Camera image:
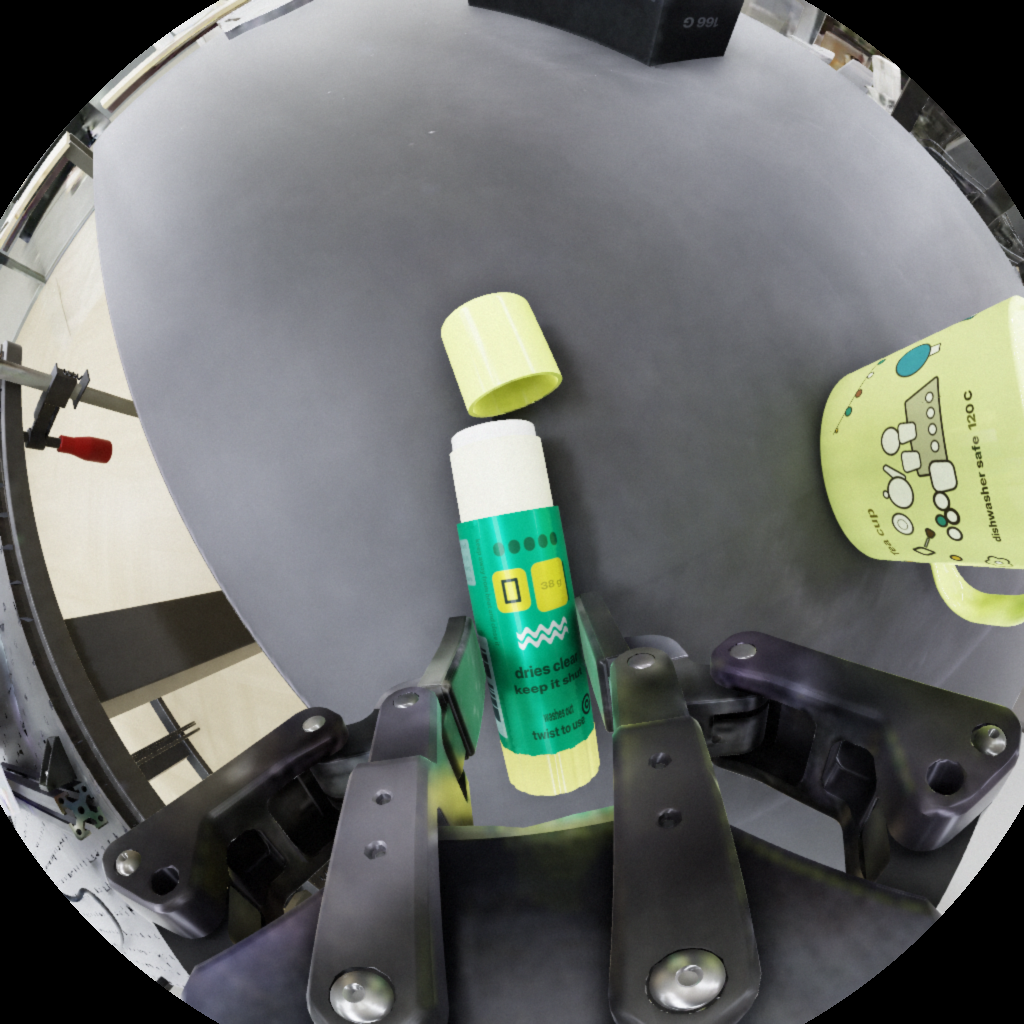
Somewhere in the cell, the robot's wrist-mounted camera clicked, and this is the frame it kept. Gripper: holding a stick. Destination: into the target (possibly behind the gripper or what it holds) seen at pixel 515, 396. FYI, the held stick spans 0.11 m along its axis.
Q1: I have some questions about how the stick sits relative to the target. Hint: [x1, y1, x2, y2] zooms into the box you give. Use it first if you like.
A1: [180, 290, 710, 820]
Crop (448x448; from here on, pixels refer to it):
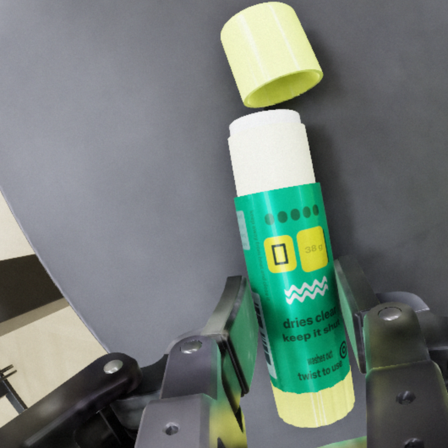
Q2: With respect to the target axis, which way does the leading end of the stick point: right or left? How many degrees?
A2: Right, 10.0°
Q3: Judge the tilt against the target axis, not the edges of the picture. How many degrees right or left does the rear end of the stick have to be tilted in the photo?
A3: 10.0° right.
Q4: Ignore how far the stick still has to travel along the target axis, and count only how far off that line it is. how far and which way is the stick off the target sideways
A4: 10 mm left
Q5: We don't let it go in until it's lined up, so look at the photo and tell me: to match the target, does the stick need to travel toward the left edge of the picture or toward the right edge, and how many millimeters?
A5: Toward the right edge, 10 mm
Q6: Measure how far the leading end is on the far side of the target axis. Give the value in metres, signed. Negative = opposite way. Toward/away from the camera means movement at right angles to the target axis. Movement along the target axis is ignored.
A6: -0.003
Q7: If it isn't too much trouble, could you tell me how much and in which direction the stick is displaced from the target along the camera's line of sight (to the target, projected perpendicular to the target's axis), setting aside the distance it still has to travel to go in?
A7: 3 mm toward the camera
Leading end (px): [264, 119]
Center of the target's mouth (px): [283, 89]
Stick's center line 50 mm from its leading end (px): [289, 261]
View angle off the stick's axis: 76.2°
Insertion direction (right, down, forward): [-0.35, -0.94, 0.04]
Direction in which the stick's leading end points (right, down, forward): [-0.18, -0.98, 0.04]
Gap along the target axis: 0.009 m
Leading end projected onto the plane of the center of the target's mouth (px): [255, 98]
